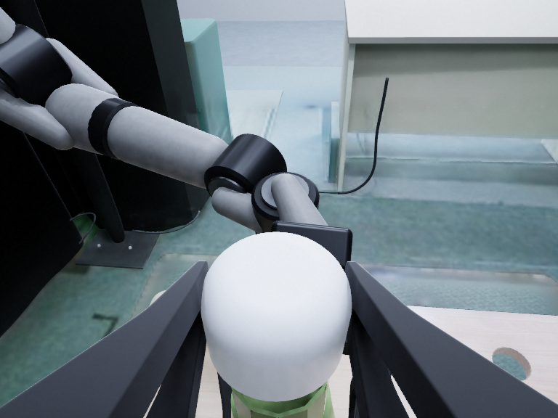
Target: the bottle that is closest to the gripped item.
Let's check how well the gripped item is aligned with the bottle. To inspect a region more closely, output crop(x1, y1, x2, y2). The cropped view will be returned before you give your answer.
crop(150, 188, 380, 418)
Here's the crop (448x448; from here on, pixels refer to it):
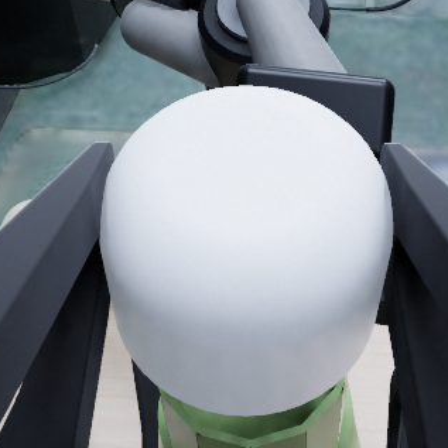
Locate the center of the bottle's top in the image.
(250, 342)
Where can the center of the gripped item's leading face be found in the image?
(245, 281)
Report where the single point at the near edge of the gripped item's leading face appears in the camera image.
(254, 417)
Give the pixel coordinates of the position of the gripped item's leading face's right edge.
(375, 275)
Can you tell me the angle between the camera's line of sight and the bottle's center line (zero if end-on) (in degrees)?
28
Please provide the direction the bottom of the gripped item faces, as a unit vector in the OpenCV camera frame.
[-0.02, 0.75, 0.66]
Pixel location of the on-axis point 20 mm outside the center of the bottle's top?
(246, 283)
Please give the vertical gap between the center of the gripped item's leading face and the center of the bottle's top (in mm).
24.2
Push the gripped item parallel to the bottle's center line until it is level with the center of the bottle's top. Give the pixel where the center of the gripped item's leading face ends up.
(250, 353)
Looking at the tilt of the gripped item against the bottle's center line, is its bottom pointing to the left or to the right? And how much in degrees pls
3° left
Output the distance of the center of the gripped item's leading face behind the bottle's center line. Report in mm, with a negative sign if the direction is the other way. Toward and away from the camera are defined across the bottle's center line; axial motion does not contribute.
-2.3
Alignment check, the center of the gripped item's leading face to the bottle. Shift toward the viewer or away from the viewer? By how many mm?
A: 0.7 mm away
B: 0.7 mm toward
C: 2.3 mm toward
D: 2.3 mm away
D
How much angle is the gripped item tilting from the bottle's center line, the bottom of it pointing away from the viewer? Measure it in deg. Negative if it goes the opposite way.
+1
